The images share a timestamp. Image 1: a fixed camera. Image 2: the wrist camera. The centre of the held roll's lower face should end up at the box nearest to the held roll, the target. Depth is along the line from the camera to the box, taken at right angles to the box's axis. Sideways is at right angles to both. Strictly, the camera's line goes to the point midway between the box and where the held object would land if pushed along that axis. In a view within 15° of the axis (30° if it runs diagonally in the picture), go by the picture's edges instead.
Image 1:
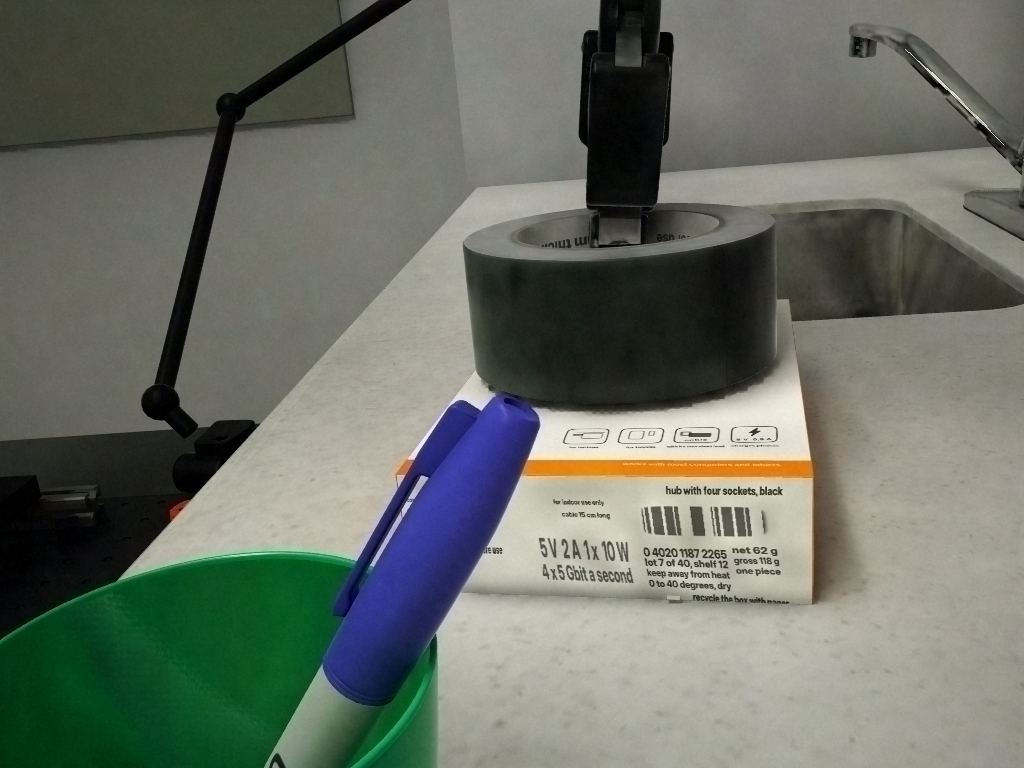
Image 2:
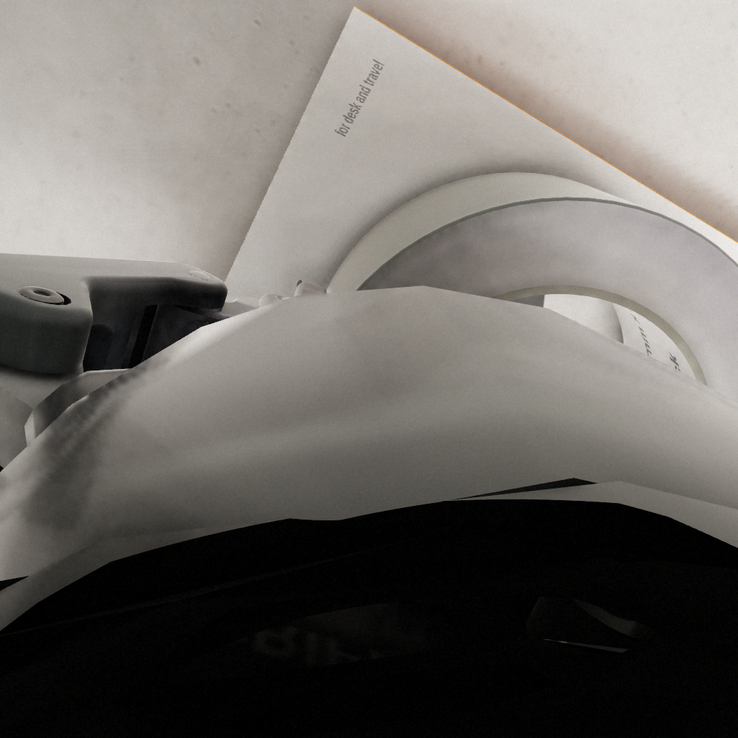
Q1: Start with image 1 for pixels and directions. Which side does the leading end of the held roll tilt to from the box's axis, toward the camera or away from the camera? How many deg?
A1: toward, 1.1°
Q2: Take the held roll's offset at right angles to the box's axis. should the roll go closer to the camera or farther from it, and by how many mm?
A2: closer to the camera, 10.8 mm
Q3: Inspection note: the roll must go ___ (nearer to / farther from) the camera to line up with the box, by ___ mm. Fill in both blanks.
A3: Nearer to, 10.8 mm
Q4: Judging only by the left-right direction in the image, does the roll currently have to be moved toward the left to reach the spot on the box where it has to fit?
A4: No
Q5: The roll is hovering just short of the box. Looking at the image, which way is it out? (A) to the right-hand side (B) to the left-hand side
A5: B
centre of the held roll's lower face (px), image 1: [623, 354]
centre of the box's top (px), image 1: [629, 369]
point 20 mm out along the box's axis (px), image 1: [626, 319]
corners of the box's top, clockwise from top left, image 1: [521, 307], [790, 298], [815, 476], [393, 474]
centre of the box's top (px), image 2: [531, 370]
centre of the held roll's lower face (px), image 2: [499, 369]
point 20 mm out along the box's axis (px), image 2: [548, 398]
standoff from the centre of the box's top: 3.1 mm
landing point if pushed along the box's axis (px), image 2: [497, 365]
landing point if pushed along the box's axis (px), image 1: [623, 361]
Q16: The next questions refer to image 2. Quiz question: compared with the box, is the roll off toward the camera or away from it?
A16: Toward it
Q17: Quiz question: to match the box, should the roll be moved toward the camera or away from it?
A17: Away from it
